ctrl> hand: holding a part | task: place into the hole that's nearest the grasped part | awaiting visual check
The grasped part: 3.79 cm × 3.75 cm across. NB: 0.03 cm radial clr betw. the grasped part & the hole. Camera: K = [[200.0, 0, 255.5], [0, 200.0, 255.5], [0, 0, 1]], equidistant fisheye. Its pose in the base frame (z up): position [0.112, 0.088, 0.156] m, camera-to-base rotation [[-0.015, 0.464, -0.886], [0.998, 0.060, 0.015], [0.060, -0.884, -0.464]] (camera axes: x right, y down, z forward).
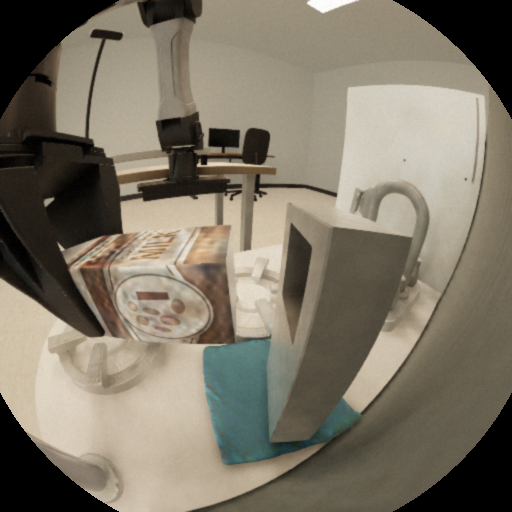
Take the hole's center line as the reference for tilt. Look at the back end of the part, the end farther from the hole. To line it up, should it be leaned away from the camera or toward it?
Away

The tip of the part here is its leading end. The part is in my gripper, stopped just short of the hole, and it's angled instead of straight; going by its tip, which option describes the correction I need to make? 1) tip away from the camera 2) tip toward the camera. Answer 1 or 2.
2

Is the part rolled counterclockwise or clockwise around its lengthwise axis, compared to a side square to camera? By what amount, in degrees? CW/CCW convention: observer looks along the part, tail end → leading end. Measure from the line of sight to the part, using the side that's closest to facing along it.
33° clockwise

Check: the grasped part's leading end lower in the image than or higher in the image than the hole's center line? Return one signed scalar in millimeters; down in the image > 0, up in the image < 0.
3

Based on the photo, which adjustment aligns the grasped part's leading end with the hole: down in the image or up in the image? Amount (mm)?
3 mm up

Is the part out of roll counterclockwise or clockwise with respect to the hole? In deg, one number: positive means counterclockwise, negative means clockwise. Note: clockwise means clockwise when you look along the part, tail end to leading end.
-6

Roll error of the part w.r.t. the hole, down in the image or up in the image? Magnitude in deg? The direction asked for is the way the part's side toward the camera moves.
6° down

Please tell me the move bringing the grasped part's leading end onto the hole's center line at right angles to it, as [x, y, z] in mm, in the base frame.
[2.0, 0.0, 4.4]

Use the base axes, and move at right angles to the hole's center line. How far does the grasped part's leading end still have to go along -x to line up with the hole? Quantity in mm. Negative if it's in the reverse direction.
-2

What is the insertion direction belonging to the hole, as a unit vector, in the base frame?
[0.00, 1.00, 0.00]

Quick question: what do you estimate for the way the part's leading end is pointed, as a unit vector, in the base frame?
[-0.09, 0.99, 0.08]
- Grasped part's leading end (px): [232, 280]
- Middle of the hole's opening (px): [292, 277]
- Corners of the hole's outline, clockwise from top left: [290, 222], [312, 246], [292, 346], [282, 294]
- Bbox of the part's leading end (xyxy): [225, 223, 236, 345]
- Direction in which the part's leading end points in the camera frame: [1.00, -0.05, 0.05]
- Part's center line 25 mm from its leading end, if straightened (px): [176, 276]
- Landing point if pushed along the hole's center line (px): [290, 283]
